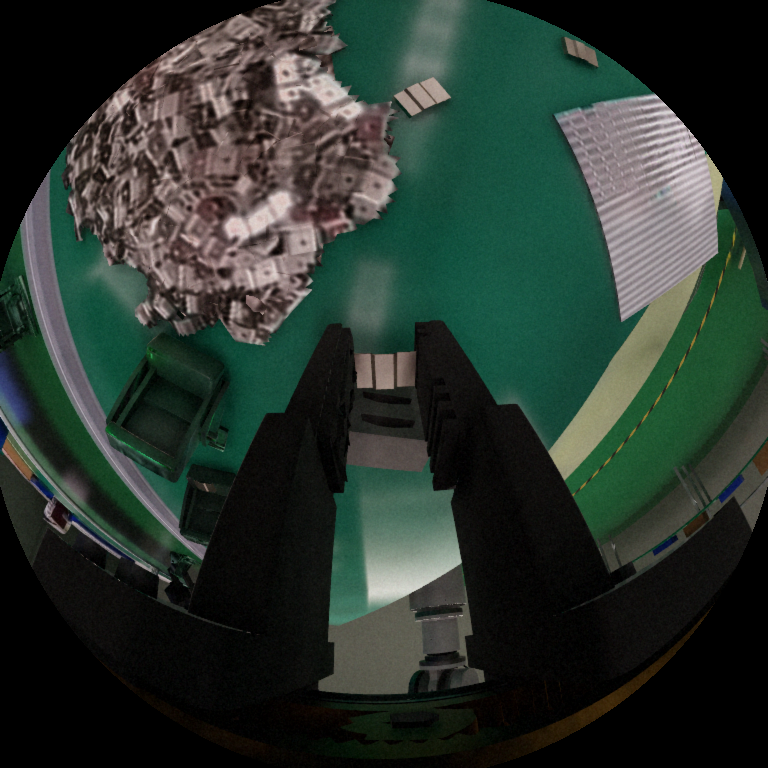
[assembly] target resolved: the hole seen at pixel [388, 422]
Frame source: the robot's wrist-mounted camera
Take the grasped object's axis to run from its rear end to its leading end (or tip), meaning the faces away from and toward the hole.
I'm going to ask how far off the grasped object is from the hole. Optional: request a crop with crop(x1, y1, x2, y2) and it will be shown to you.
crop(300, 320, 450, 470)
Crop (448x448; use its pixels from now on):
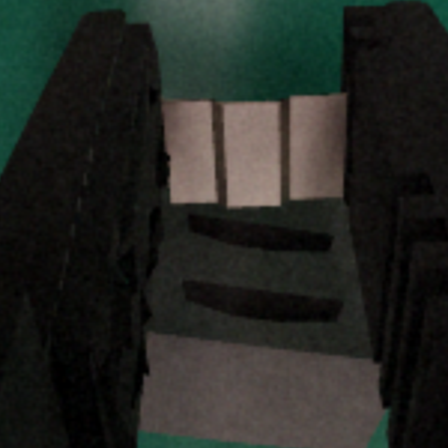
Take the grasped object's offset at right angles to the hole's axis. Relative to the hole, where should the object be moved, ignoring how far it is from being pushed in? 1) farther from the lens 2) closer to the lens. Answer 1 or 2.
1
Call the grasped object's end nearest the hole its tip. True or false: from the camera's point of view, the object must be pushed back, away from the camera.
True
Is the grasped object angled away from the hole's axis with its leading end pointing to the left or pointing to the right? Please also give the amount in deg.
14° right
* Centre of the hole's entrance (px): [264, 305]
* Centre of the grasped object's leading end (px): [261, 196]
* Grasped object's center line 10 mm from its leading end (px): [259, 97]
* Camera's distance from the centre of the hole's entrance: 9.1 cm
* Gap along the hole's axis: 19 mm
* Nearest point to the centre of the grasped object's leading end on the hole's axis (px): [307, 164]
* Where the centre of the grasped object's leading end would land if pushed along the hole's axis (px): [222, 340]
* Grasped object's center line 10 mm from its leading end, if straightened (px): [287, 102]
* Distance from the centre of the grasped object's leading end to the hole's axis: 8 mm
